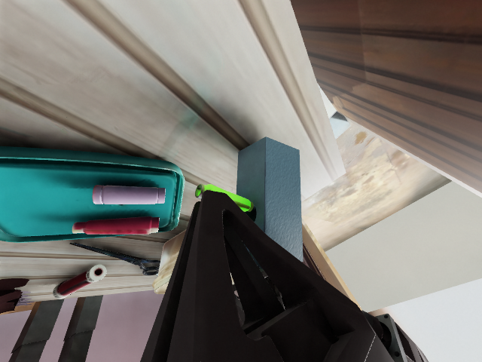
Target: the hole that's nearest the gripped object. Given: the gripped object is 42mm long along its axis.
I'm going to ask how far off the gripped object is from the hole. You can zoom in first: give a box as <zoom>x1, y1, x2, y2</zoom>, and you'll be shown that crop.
<zoom>200, 150, 300, 250</zoom>
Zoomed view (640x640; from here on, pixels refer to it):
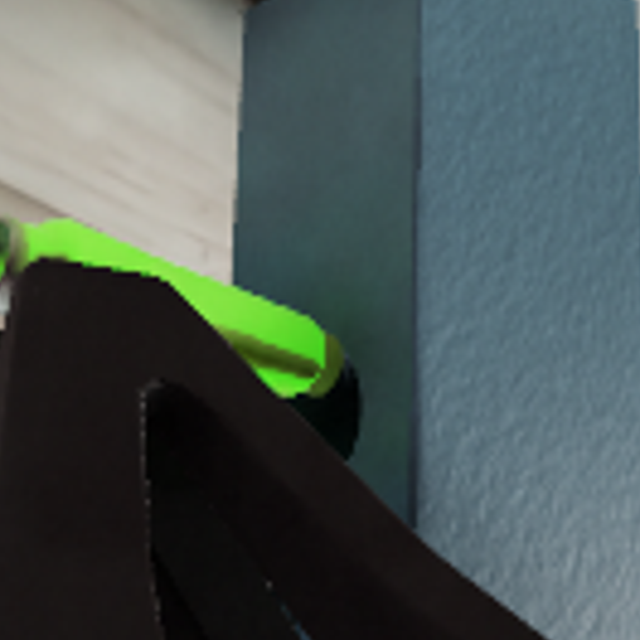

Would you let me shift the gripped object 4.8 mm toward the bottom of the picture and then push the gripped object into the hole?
Not yet. Swing the gripped object's back end 10° toward the bottom of the picture and 8° further from the camera, pivoting on its leading end. Then make that move, and slide it straight in.
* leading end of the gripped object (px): (320,364)
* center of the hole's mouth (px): (320,407)
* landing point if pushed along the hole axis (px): (327,365)
